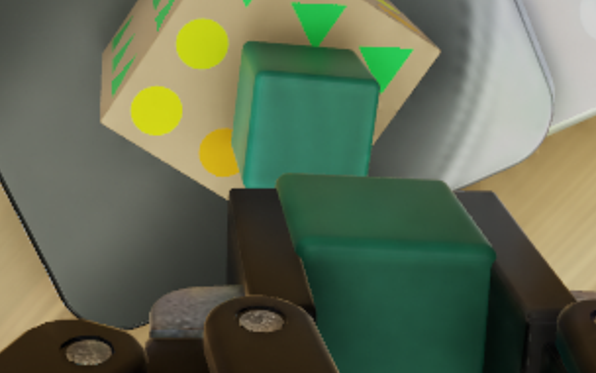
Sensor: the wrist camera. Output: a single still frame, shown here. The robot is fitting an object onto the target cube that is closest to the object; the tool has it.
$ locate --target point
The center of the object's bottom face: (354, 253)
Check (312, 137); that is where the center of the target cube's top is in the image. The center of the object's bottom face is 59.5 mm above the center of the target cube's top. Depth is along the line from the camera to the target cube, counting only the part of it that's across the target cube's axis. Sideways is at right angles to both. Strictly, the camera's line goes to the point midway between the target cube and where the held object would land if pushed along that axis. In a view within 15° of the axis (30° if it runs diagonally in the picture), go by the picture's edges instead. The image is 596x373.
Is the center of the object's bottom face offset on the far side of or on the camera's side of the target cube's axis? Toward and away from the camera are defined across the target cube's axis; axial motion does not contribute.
Camera's side

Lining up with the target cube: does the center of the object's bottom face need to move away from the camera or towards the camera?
Away

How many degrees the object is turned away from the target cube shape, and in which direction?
3° counterclockwise

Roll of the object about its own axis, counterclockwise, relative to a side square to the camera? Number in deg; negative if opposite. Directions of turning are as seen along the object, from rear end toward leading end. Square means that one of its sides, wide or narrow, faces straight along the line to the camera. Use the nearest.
-26

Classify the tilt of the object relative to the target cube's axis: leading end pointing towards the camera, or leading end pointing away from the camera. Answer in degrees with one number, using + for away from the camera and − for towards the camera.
2
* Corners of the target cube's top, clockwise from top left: (257, 72), (382, 83), (365, 201), (243, 191)
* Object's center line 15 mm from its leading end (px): (374, 300)
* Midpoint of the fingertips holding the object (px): (359, 251)
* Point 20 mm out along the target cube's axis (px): (330, 175)
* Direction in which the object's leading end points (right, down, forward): [0.00, -0.19, 0.98]
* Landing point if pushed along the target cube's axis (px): (292, 120)
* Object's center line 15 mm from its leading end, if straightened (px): (377, 303)
